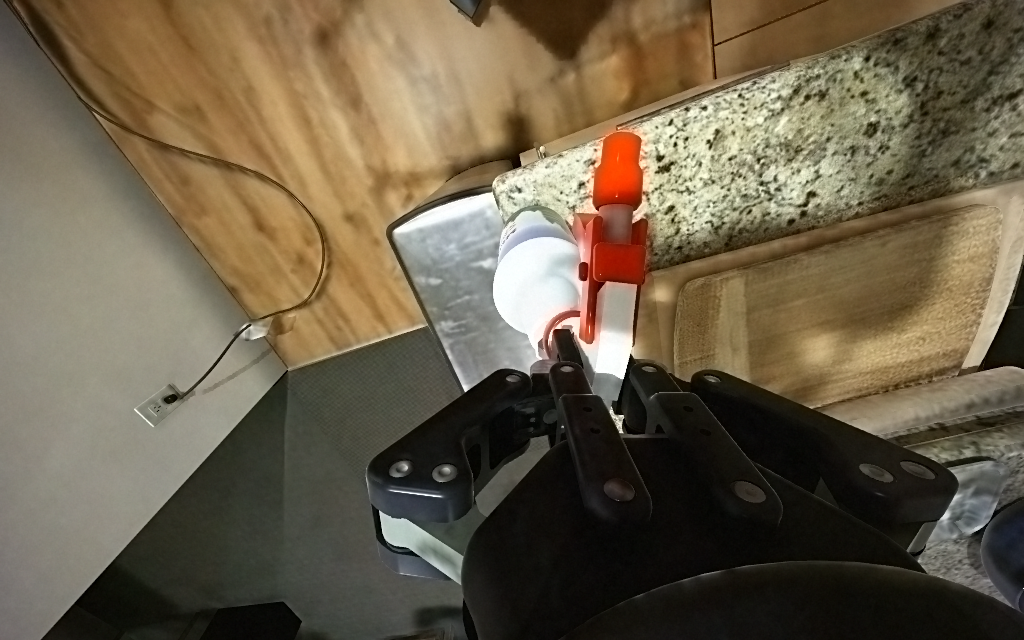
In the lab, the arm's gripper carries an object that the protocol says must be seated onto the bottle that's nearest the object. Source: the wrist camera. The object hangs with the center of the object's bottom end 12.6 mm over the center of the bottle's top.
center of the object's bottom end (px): [572, 339]
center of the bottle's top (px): [556, 347]
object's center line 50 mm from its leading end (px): [590, 353]
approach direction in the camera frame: [0.00, -0.46, 0.89]
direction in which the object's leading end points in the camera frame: [0.01, -0.06, 1.00]
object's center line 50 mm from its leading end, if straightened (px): [588, 398]
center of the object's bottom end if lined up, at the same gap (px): [559, 359]
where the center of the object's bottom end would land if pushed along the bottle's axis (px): [569, 328]

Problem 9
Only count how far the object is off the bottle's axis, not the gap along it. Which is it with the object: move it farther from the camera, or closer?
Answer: Move it farther from the camera, 11 mm.

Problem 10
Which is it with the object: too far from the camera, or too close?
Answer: Too close to the camera, 11 mm.

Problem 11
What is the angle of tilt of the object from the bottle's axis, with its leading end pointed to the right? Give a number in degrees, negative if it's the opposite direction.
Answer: -6

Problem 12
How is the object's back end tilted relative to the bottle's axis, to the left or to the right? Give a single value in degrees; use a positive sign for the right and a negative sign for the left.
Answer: 6

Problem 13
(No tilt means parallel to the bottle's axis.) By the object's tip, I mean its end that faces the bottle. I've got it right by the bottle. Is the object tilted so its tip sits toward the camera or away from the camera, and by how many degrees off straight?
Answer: Tip away from the camera, 23°
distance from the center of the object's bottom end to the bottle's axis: 1.4 cm
